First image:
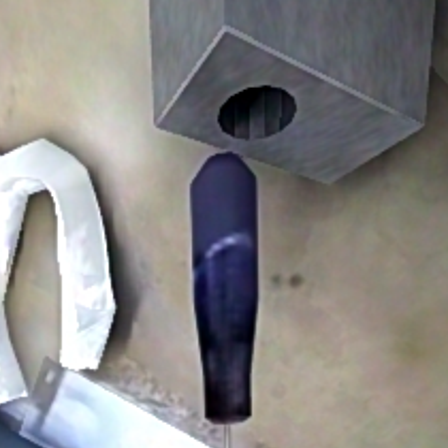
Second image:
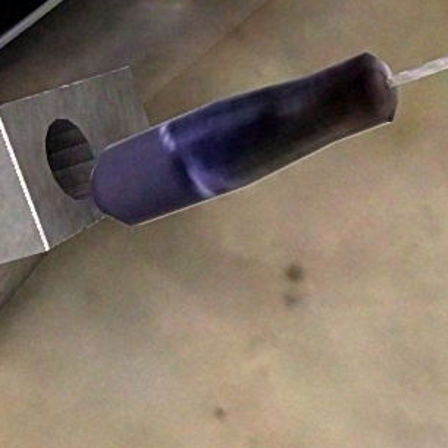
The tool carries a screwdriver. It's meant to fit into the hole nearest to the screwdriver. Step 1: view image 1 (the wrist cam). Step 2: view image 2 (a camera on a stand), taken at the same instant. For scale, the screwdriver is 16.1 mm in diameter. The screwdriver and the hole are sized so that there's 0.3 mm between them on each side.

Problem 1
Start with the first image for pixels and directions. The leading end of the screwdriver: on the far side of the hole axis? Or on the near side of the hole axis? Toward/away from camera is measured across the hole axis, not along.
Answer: far side
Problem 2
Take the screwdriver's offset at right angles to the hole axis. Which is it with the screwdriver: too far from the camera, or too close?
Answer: Too far from the camera, 4.4 mm.
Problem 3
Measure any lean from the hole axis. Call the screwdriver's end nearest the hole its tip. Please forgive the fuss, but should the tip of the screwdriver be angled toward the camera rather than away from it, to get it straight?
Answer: Yes
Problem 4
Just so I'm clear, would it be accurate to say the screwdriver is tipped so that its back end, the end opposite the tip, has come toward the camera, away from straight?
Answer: Yes
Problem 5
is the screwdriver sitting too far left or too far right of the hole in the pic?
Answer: too far left
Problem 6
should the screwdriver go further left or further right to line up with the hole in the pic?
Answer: further right
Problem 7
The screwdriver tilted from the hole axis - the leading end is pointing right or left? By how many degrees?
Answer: 0°
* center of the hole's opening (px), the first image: [256, 115]
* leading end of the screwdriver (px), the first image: [223, 166]
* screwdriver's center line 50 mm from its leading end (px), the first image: [226, 393]
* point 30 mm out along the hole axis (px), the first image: [255, 271]
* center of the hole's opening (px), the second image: [71, 159]
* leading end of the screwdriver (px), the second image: [105, 192]
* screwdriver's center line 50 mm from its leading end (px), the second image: [345, 101]
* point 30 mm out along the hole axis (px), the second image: [205, 115]
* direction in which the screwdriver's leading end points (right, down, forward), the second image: [-0.80, 0.27, 0.53]
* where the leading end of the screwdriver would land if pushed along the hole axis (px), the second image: [77, 201]
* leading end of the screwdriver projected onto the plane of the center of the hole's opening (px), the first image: [223, 132]
